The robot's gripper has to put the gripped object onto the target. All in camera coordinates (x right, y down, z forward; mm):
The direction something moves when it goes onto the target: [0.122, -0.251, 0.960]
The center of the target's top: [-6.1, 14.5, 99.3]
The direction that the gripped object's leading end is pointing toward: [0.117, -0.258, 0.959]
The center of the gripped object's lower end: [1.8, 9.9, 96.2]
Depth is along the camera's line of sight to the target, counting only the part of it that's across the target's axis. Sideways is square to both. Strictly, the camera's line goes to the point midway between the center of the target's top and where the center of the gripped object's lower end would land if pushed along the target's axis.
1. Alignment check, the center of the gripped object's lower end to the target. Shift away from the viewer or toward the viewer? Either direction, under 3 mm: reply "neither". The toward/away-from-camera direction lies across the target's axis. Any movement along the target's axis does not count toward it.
away
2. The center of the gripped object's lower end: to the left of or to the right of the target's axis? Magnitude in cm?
right, 0.59 cm
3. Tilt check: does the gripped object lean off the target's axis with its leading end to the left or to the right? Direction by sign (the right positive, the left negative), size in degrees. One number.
0
